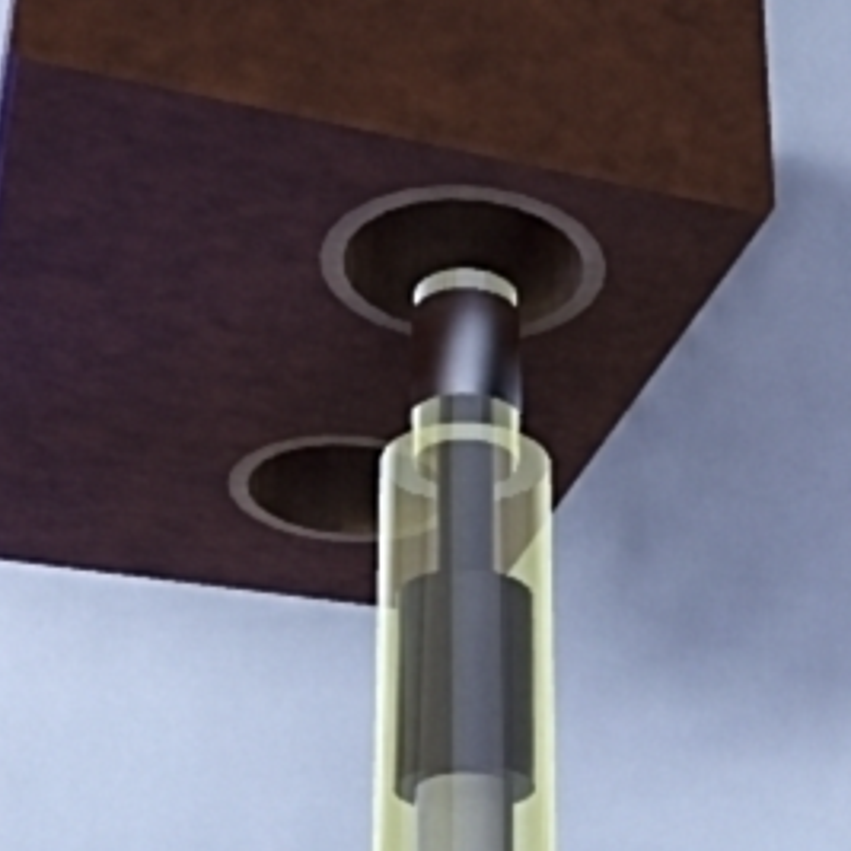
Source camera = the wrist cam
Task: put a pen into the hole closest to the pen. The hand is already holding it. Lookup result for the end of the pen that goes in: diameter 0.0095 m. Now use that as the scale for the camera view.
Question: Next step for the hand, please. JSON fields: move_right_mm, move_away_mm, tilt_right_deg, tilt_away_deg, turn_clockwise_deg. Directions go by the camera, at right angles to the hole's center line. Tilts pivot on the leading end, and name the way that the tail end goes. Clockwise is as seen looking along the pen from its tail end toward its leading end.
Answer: {"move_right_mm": -0.1, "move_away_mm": 0.2, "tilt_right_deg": -1, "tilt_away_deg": 0, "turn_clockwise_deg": 0}
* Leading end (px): x=466, y=296
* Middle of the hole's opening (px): x=464, y=268
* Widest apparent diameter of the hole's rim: 242 px
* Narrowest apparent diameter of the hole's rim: 132 px
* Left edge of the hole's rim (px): x=342, y=264
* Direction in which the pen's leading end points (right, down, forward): [-0.05, -0.92, 0.40]
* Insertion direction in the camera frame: [-0.04, -0.92, 0.39]
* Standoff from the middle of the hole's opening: 0.0021 m
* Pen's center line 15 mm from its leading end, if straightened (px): x=462, y=522
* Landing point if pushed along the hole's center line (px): x=466, y=267
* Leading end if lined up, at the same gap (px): x=463, y=298
